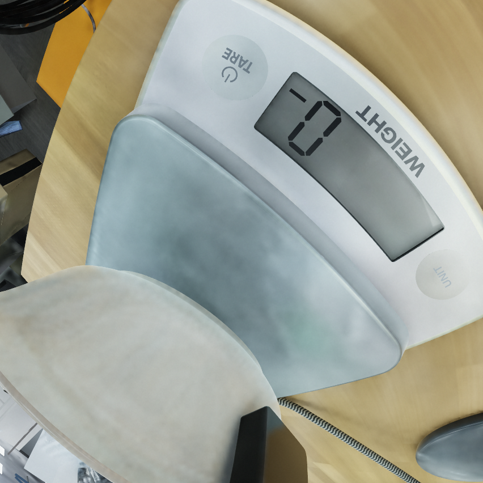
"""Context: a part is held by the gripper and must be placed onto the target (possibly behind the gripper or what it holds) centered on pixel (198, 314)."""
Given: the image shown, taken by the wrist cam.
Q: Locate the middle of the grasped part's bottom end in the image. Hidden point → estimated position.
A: (179, 338)

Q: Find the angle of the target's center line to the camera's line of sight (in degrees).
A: 59.0

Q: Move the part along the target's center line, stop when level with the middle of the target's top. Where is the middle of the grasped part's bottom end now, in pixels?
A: (203, 305)

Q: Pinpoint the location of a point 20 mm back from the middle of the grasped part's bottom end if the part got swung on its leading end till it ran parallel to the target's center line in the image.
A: (153, 372)

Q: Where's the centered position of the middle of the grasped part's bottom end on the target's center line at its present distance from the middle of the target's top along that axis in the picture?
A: (175, 345)

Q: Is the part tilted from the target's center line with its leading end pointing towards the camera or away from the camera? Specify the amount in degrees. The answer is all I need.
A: 7.4 degrees towards

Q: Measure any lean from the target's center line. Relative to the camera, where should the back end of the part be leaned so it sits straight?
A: Toward the camera

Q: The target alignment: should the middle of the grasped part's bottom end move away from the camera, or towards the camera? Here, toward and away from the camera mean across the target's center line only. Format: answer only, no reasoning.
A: away

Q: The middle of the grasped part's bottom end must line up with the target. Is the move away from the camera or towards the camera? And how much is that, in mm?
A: 9.4 mm away

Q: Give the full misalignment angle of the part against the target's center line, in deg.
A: 7.4
